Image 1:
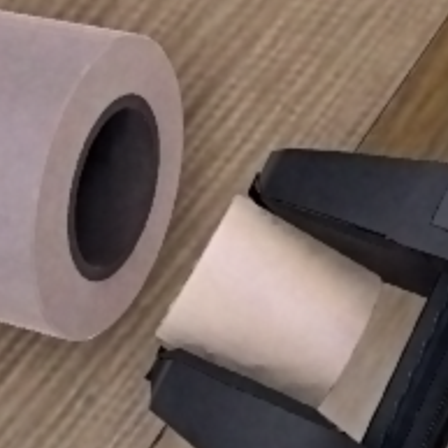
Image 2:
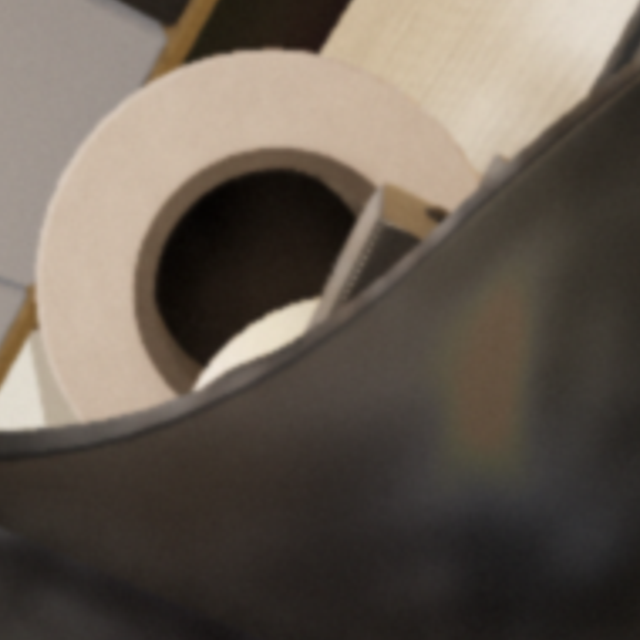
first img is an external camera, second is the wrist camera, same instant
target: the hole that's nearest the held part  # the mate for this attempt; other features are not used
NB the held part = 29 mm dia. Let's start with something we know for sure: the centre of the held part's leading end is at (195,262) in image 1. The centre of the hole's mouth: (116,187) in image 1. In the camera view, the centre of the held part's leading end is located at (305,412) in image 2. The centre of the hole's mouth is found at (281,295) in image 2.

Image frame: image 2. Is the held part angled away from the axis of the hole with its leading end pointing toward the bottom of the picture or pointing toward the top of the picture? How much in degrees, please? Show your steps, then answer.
Leading end at (305,412)
10 mm back along its center line: (347,466)
If it were straight, that would be at (320,436)
The difference has a component of 34.4 px toward the bottom of the picture
At about 9.51 px/mm, that's 34.4 / 9.51 = 3.6 mm
Its back end leans asin(3.6 / 10) = 21° that way, so its leading end points toward the top of the picture
So: 21 deg up
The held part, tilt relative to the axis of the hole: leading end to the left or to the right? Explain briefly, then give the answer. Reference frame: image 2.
Leading end at (305,412)
10 mm back along its center line: (347,466)
If it were straight, that would be at (320,436)
The difference has a component of 28.6 px to the right
At about 9.79 px/mm, that's 28.6 / 9.79 = 2.9 mm
Its back end leans asin(2.9 / 10) = 17° that way, so its leading end points to the left
So: Left
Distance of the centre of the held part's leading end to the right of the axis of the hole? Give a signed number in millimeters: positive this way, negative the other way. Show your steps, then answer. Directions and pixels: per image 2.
Leading end at (305,412), hole at (281,295)
Gap along the axis ≈ 17.8 mm
Pushed straight in, it lands at (283,377)
Its miss has a component of 0.8 px to the right
Scale that way ≈ 8.14 px/mm
Offset = 0.8 / 8.14 = 0.1 mm
So: 0.1
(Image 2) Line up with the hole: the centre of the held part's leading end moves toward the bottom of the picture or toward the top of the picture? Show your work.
Leading end at (305,412), hole at (281,295)
Gap along the axis ≈ 17.8 mm
Pushed straight in, it lands at (283,377)
Its miss has a component of 82.3 px toward the bottom of the picture
Scale that way ≈ 8.05 px/mm
Offset = 82.3 / 8.05 = 10.2 mm
So: Up
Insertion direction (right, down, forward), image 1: [-0.92, -0.16, 0.36]
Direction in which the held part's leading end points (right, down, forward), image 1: [-0.86, -0.50, 0.03]
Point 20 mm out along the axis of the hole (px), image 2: (305,322)
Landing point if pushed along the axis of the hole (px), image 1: (108,241)
